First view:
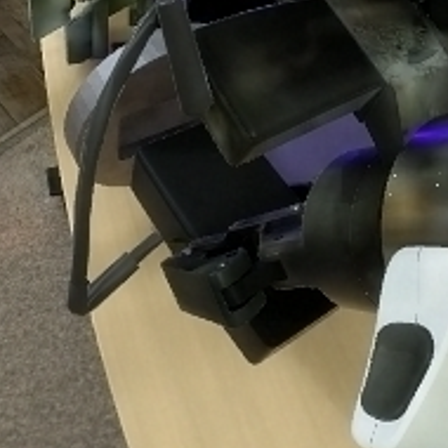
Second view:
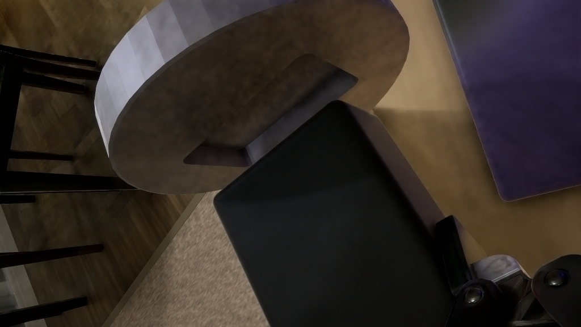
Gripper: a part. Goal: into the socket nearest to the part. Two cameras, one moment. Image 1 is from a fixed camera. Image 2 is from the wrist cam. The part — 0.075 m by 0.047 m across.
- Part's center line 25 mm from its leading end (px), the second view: x=319, y=200
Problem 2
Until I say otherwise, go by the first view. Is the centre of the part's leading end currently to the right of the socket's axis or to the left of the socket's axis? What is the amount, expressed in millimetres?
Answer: 4.7 mm left
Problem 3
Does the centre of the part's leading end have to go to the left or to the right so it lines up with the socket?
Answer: Right
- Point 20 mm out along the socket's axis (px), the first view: x=184, y=144
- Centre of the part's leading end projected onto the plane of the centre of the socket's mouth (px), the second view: x=279, y=125
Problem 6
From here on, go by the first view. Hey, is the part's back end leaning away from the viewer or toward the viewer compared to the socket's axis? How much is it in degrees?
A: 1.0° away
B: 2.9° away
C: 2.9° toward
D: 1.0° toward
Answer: B
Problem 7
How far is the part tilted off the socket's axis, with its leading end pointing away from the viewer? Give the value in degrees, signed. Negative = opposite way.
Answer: -2.9
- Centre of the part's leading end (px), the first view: x=178, y=147
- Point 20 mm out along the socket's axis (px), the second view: x=289, y=158
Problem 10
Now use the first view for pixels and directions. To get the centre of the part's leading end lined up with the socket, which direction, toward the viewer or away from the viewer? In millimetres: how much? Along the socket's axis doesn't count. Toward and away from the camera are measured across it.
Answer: 6.5 mm toward
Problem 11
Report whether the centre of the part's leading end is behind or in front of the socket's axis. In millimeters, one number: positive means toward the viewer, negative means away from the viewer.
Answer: -6.5
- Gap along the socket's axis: 15.7 mm
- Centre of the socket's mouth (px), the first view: x=170, y=122
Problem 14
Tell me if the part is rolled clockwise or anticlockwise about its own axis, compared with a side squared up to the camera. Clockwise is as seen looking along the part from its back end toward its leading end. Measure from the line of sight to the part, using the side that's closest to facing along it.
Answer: Clockwise
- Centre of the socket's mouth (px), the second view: x=271, y=121
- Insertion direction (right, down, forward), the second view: [-0.41, -0.85, 0.33]
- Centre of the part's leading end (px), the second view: x=293, y=153
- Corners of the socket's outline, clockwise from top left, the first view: x=119, y=117, x=224, y=81, x=213, y=126, x=118, y=162
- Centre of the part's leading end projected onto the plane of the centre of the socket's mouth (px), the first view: x=167, y=130
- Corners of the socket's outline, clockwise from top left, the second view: x=178, y=163, x=305, y=50, x=362, y=79, x=249, y=167
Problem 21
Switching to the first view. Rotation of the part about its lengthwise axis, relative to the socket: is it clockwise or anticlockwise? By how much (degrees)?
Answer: 2.6° clockwise
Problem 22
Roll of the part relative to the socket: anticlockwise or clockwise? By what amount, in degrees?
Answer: 2.6° clockwise
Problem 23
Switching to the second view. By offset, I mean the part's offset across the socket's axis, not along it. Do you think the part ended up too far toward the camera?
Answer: No
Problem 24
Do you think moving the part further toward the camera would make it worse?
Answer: No
